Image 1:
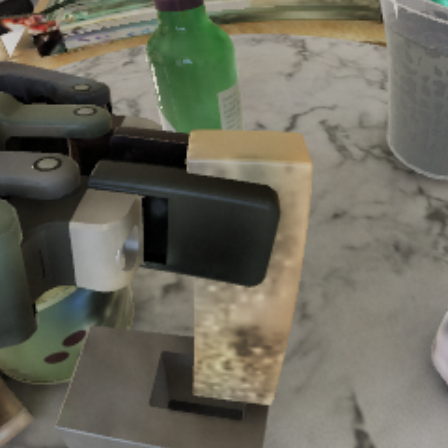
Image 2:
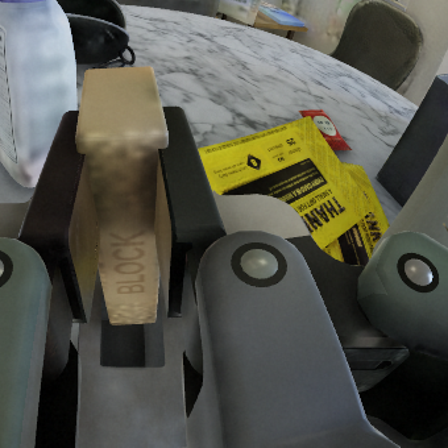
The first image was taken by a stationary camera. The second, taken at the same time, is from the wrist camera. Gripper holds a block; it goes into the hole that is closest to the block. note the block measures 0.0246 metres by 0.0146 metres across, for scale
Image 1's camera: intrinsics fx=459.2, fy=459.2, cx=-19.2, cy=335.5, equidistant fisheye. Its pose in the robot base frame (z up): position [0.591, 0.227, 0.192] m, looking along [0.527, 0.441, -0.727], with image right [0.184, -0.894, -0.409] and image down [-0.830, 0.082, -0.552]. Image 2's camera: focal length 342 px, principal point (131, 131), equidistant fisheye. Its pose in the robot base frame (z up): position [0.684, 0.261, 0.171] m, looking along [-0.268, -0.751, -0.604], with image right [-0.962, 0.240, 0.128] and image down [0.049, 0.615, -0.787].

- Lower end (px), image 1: (234, 381)
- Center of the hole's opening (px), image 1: (200, 384)
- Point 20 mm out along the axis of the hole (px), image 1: (199, 350)
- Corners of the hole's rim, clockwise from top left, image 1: (161, 350), (251, 361), (242, 421), (147, 406)
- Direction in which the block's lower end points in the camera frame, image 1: [0.33, 0.67, 0.67]
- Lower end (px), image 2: (131, 292)
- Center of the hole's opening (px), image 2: (132, 324)
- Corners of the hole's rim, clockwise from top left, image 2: (102, 283), (159, 286), (165, 367), (100, 366)
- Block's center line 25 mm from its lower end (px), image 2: (128, 252)
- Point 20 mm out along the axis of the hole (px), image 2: (141, 301)
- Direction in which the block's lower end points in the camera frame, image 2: [0.03, 0.81, 0.59]
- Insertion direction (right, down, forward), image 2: [-0.13, 0.79, 0.60]
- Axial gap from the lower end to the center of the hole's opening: 3.5 mm
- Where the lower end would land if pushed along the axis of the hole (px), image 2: (130, 296)
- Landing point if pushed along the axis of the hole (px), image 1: (234, 387)
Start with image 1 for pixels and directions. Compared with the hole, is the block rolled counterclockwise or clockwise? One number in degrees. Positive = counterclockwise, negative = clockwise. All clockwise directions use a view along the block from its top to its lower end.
1.7
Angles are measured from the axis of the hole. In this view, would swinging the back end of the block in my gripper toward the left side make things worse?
No
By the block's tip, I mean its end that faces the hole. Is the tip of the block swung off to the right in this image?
No.
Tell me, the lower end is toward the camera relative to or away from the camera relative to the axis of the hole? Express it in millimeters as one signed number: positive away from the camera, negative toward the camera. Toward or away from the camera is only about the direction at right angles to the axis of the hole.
-0.7
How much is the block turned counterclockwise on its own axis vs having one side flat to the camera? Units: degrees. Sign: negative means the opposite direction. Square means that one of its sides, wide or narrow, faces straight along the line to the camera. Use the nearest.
1.7
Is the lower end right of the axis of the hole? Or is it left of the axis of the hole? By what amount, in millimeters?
Right, 10.7 mm
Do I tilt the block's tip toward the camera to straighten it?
No.
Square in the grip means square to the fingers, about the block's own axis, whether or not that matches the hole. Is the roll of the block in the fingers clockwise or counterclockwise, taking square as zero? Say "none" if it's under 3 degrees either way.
none
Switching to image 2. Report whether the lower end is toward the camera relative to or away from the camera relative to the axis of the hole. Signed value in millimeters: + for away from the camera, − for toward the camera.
10.0
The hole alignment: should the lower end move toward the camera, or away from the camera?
Toward
